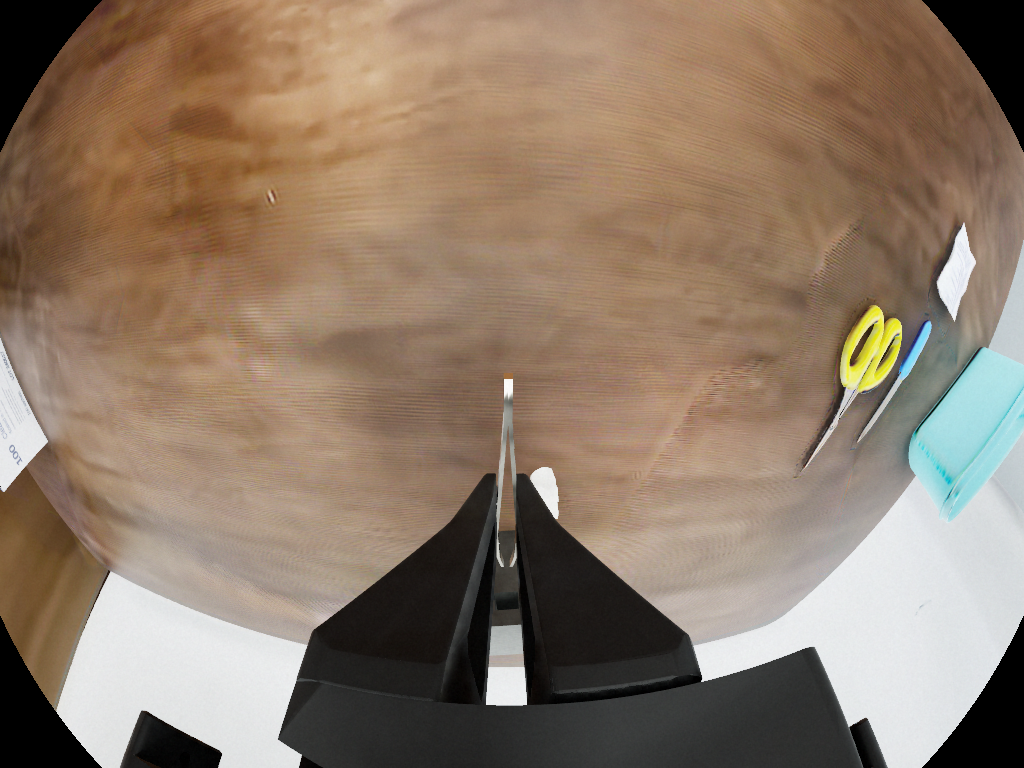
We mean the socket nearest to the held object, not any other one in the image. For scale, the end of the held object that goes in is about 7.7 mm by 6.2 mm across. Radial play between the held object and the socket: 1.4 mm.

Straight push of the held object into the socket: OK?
No. Tilt the held object's back end 3° left, pivoting on its leading end. Turn it 2° counterclockwise, as seen from its back end. Move the held object 2.0 mm left and 1.8 mm away from the camera. Then slide it straight in.

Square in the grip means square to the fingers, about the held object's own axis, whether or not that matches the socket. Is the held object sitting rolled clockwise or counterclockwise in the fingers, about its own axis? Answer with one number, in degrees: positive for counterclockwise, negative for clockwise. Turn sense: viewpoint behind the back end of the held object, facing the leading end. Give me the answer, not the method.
+1
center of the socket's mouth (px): (506, 600)
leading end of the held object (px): (506, 563)
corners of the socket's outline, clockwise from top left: (494, 592), (517, 591), (518, 608), (494, 610)
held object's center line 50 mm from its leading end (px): (507, 474)
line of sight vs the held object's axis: 29°
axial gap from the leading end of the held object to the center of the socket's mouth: 36.9 mm
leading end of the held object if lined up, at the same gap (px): (500, 560)
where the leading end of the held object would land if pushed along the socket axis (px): (511, 603)
